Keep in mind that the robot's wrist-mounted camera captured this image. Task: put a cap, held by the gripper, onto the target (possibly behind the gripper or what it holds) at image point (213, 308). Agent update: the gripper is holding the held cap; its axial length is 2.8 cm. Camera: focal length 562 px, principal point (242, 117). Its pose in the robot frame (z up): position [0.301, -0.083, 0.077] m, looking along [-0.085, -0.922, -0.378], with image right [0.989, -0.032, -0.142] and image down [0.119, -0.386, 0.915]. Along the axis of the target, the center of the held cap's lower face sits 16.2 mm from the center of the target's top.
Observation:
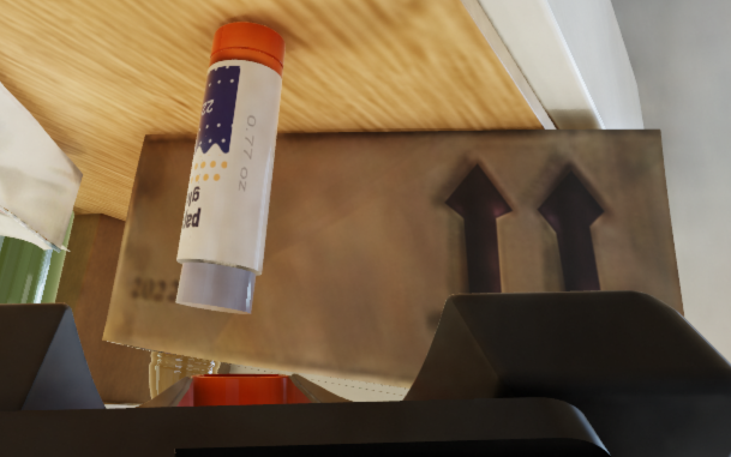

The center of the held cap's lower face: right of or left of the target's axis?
right

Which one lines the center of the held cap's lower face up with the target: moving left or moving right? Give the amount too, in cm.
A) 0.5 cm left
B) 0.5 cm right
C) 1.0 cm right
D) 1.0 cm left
D

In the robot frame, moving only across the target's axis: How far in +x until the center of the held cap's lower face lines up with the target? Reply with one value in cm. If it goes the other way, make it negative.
-1.0

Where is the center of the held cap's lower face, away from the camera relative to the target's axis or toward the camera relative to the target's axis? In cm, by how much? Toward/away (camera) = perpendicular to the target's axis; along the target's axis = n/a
Hard to tell from this view: probably between 0.6 cm toward and 1.5 cm away. A closer look or another angle would help.

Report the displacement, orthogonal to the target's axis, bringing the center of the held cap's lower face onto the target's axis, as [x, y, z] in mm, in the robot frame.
[-10.4, -2.2, 0.0]

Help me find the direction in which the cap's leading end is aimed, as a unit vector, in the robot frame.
[-0.14, 0.00, -0.99]

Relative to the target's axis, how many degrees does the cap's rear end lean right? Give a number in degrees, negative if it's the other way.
8

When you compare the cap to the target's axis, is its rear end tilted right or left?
right

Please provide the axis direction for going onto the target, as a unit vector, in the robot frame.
[0.00, 0.00, -1.00]
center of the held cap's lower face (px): (240, 375)
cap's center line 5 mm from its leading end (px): (240, 395)
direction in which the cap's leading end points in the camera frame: [0.00, -0.92, 0.38]
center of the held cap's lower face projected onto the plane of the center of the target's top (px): (248, 313)
